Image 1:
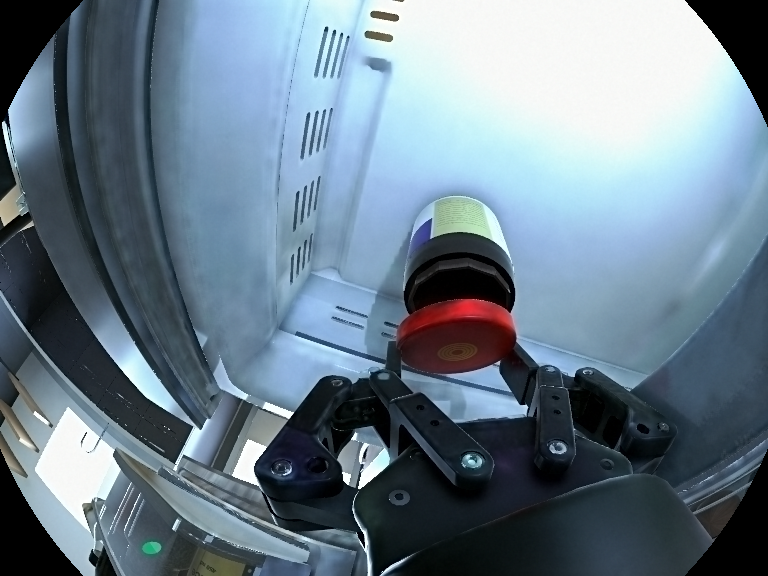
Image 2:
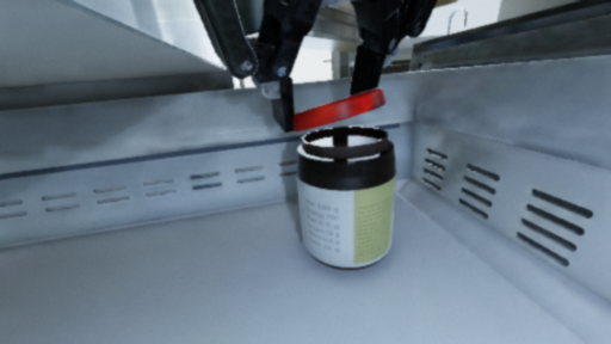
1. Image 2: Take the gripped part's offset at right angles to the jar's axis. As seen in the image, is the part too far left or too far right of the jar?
Too far left

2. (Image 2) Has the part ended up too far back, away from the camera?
Yes

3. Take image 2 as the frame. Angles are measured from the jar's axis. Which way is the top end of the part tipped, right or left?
It's tipped left.

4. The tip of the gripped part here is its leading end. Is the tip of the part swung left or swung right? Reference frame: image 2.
It's swung right.

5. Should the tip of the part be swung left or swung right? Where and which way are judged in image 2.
It should be swung left.

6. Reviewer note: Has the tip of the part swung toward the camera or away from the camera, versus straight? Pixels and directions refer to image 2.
The tip has swung 5° toward the camera.
